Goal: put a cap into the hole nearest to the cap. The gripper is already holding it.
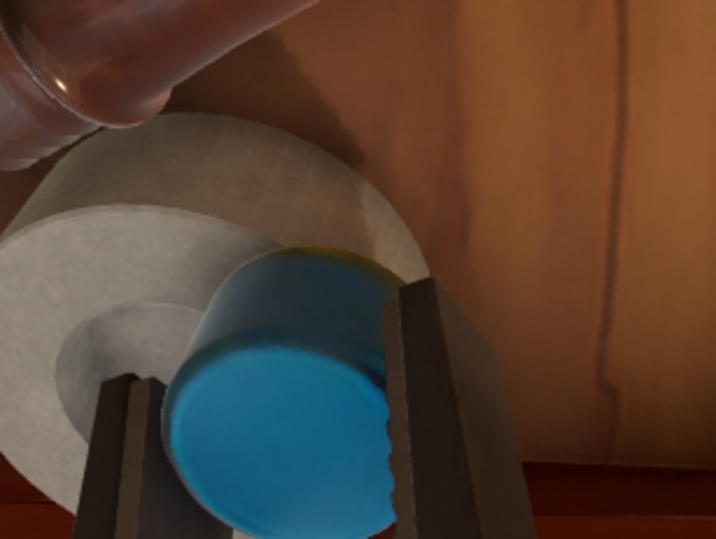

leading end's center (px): [322, 348]
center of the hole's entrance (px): [178, 403]
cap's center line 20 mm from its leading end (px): [290, 447]
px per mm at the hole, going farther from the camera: 4.7
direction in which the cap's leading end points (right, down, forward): [0.15, -0.42, 0.90]
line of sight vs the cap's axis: 37°
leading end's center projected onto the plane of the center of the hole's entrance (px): [327, 334]
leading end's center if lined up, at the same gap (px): [171, 418]
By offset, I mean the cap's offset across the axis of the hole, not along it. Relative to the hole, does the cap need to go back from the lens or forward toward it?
Back from the lens, 23.1 mm.
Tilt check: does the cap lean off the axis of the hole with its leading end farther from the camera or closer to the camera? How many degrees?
farther, 6°
